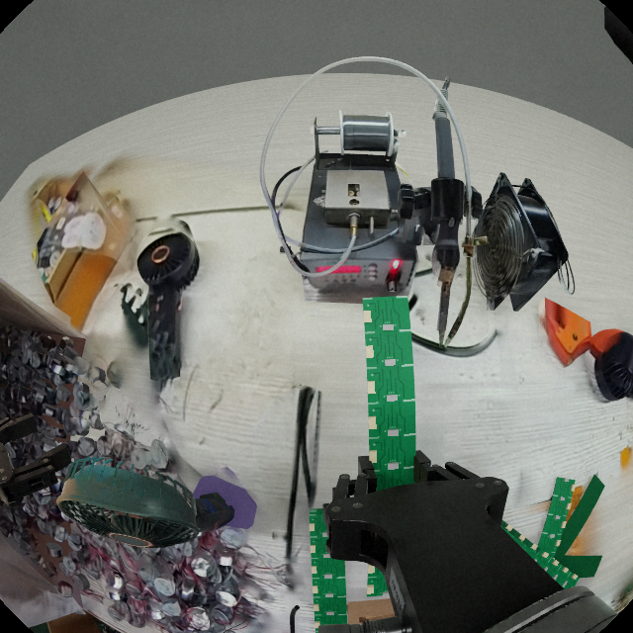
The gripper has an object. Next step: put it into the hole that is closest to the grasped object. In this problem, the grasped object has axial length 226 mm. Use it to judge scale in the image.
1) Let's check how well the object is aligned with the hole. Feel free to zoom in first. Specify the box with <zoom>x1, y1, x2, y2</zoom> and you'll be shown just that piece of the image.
<zoom>340, 533, 440, 633</zoom>
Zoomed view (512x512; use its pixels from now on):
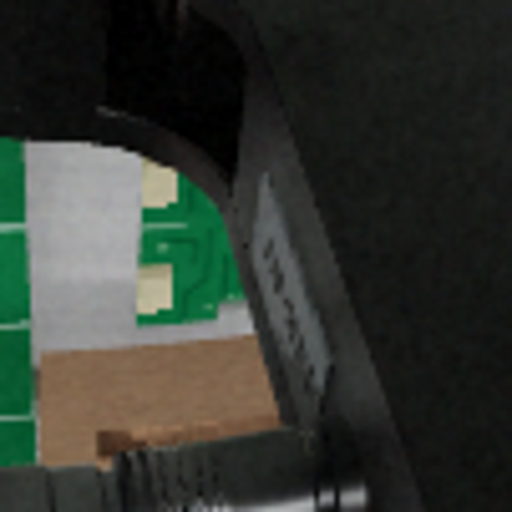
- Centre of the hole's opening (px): (208, 435)
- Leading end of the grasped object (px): (240, 320)
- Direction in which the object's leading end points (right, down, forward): [0.03, 0.98, -0.20]
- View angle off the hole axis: 42.8 deg
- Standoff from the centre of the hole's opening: 27.0 mm
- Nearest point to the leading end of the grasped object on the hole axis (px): (213, 327)
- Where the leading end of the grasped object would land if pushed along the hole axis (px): (234, 429)
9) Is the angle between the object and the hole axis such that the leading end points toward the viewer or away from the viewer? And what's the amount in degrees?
Away, 0.4 deg
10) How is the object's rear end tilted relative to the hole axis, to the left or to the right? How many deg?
Right, 1.6 deg
